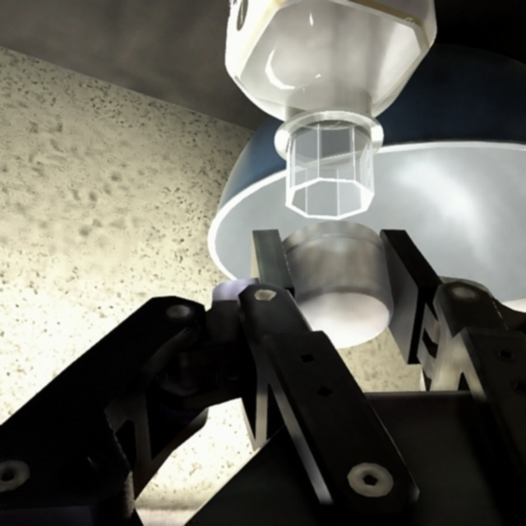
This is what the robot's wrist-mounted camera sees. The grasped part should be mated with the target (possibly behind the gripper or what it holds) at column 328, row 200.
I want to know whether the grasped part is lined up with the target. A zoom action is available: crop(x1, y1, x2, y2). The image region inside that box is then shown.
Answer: crop(170, 100, 440, 370)
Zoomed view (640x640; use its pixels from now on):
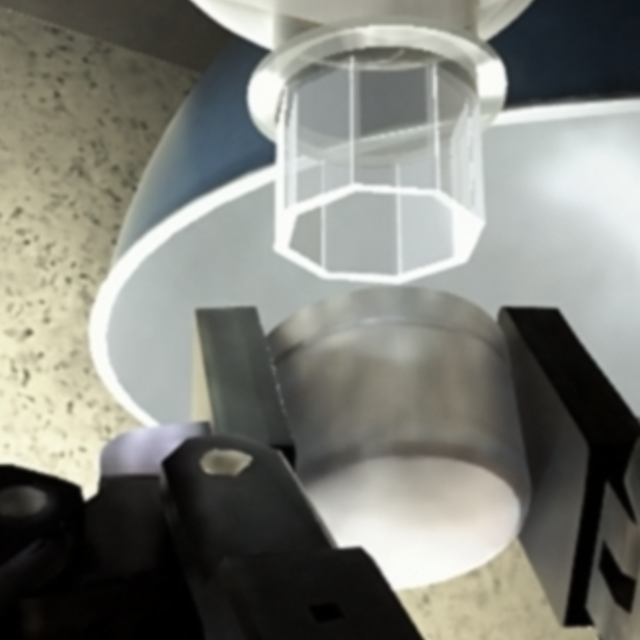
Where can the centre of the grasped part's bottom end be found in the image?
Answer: (375, 372)
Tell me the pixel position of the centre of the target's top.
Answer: (376, 237)
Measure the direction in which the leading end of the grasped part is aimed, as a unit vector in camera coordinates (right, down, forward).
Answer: [-0.05, -0.78, 0.62]
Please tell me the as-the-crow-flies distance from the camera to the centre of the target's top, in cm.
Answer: 18.0 cm
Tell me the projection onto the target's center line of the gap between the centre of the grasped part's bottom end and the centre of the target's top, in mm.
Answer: 18
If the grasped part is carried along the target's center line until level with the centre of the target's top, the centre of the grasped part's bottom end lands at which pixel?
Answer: (374, 237)
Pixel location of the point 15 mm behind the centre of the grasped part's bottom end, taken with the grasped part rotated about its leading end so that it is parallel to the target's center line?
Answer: (376, 492)
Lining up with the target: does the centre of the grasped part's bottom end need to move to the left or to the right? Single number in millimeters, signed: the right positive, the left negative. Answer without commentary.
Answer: 0
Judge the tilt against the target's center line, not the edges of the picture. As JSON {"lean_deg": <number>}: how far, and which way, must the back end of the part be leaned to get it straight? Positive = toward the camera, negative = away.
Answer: {"lean_deg": -16}
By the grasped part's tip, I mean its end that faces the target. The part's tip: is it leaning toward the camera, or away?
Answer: away
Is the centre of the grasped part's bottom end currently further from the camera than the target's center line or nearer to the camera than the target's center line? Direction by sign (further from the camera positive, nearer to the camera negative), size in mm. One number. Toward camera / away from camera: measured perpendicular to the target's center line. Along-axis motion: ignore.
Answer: 0
